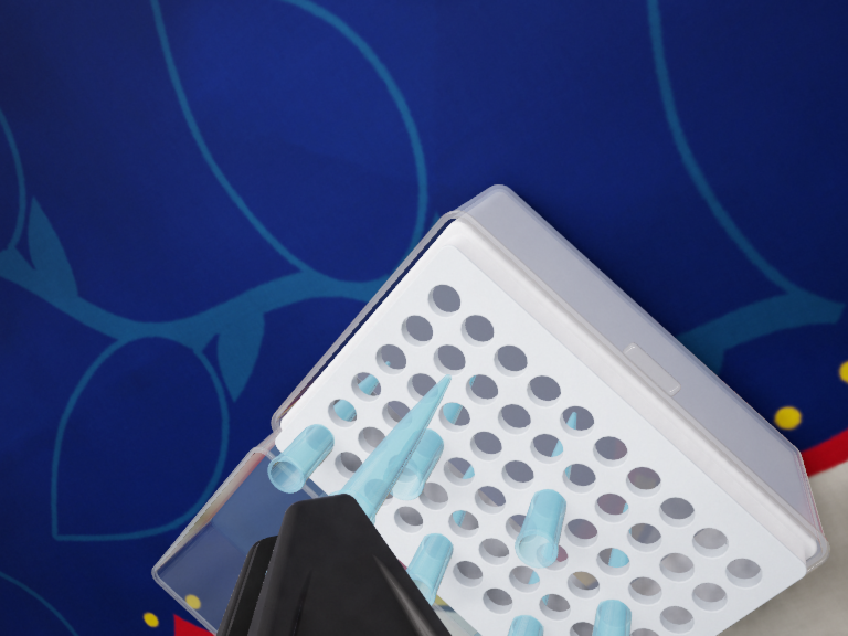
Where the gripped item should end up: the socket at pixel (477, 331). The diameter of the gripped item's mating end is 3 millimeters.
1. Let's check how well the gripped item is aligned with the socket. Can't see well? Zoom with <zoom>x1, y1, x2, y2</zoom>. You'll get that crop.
<zoom>380, 260, 560, 440</zoom>
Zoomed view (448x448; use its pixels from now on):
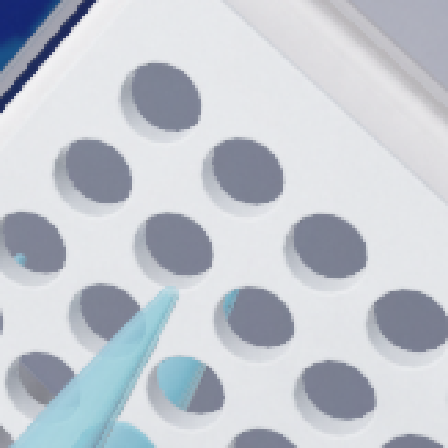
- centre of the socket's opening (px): (242,179)
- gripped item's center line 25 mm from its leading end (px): (71,431)
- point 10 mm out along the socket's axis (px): (215,216)
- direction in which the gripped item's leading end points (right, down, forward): [0.33, -0.36, 0.88]
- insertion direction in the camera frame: [0.30, -0.32, 0.90]
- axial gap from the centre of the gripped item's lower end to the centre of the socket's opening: 19.3 mm
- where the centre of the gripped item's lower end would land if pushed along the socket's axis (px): (226,215)
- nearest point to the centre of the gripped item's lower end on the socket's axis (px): (188,253)
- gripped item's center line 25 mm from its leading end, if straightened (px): (81,418)
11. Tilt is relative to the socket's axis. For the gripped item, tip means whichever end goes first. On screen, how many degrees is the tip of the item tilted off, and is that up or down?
3°, up
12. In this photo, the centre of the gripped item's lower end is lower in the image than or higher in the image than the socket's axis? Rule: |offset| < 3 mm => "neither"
lower
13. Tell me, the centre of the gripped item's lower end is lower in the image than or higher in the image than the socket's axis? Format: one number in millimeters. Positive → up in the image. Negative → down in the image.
-3.8
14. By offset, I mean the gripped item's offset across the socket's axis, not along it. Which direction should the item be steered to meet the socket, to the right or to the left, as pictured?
It should be steered to the right.
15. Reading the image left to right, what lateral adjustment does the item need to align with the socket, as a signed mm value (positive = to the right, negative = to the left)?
+1.5 mm
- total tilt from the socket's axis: 3 degrees
